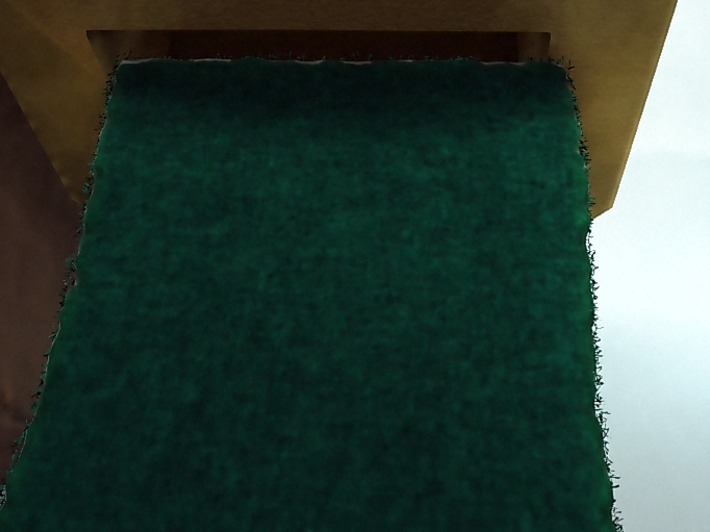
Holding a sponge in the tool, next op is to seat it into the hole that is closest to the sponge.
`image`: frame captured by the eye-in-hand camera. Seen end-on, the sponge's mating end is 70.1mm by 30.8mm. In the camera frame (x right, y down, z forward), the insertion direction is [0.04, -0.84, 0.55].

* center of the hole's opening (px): x=323, y=100
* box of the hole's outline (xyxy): [84, 28, 550, 162]
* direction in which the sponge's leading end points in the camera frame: [0.03, -0.80, 0.60]
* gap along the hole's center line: 0.004 m
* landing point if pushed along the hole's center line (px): x=347, y=100
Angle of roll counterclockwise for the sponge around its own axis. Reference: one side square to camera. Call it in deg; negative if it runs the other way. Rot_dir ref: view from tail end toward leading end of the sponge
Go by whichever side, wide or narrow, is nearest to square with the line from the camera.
6
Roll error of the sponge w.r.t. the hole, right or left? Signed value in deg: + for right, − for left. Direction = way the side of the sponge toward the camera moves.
1
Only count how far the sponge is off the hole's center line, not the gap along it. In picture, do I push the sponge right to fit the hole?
No
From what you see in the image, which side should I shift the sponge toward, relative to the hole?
The left
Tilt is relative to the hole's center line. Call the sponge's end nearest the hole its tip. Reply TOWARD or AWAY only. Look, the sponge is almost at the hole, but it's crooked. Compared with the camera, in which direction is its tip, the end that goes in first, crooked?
AWAY
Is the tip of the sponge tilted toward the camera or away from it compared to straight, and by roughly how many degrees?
Away from the camera, 4°
